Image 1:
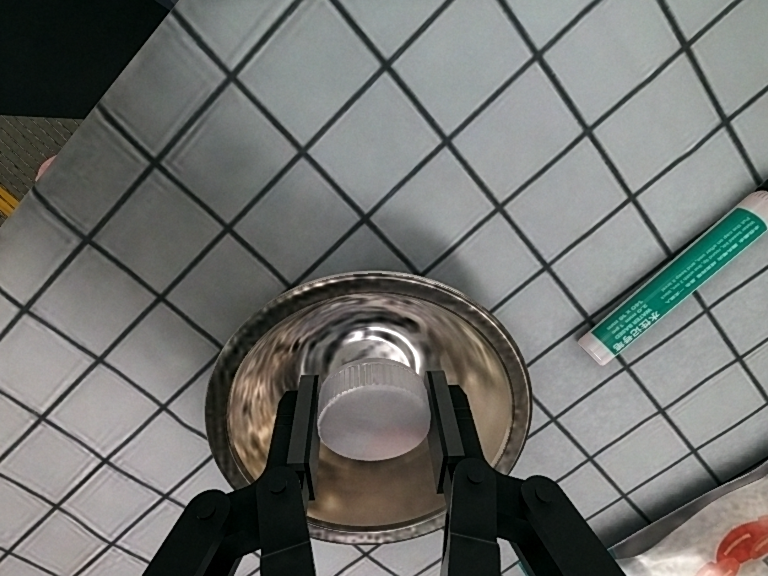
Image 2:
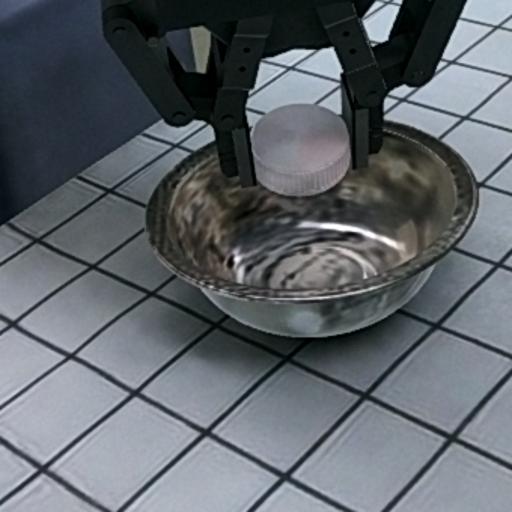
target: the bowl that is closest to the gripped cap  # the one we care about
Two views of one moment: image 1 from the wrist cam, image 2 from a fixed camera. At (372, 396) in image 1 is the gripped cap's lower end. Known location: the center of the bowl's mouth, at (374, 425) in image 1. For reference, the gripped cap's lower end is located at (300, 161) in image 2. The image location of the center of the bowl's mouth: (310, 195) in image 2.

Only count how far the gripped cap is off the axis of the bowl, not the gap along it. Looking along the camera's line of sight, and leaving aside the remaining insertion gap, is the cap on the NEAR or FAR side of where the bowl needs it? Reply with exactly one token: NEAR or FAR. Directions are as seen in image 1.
NEAR
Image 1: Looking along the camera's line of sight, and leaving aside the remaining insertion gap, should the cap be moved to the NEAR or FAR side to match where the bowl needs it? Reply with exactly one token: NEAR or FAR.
FAR
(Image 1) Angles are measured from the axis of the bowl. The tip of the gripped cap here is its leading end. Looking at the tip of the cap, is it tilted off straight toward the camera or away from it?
Toward
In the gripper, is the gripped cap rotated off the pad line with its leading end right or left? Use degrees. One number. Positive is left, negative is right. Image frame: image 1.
0
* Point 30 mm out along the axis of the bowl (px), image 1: (377, 482)
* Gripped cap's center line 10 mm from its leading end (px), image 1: (373, 417)
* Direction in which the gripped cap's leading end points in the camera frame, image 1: [-0.06, -0.56, 0.83]
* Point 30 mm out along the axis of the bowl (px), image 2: (302, 131)
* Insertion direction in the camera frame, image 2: [0.12, 0.82, 0.55]
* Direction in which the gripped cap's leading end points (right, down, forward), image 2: [0.09, 0.68, 0.73]
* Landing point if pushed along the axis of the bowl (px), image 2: (301, 172)
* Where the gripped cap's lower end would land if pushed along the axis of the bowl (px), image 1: (372, 388)
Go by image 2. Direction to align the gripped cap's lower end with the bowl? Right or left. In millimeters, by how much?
2.3 mm right
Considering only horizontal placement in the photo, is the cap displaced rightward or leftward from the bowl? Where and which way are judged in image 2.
It's displaced leftward.
